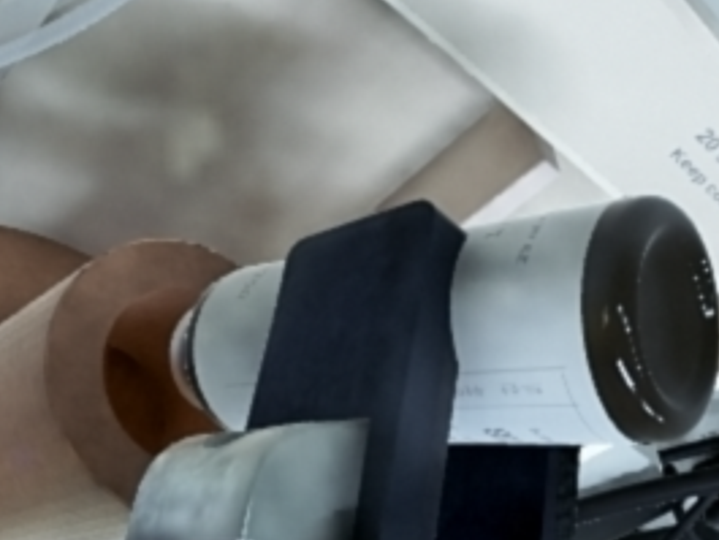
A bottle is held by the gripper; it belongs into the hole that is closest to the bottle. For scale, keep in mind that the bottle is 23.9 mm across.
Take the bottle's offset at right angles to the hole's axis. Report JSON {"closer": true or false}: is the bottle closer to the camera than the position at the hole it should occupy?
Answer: {"closer": true}
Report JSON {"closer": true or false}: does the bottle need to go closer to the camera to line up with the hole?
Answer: {"closer": false}
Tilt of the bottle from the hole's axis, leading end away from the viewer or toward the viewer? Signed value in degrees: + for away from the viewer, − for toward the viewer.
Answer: -1
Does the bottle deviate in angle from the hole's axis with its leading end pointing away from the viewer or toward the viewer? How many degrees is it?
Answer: toward, 1 deg
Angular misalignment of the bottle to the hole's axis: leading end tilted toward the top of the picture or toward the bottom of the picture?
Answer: up
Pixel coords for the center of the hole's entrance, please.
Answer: (191, 376)
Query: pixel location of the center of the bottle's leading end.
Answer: (217, 357)
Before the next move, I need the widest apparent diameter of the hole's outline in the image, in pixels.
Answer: 186 px
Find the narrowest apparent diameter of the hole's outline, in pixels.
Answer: 160 px
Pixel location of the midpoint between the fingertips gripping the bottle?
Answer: (444, 285)
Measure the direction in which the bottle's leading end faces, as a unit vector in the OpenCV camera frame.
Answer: [-0.77, 0.05, 0.64]
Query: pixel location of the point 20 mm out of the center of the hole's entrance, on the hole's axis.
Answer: (263, 345)
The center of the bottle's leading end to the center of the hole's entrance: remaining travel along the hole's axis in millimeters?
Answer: 13 mm
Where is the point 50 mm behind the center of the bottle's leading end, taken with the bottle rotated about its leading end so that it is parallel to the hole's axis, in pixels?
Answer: (470, 249)
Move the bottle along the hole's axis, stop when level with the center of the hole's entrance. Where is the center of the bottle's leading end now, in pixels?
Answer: (172, 376)
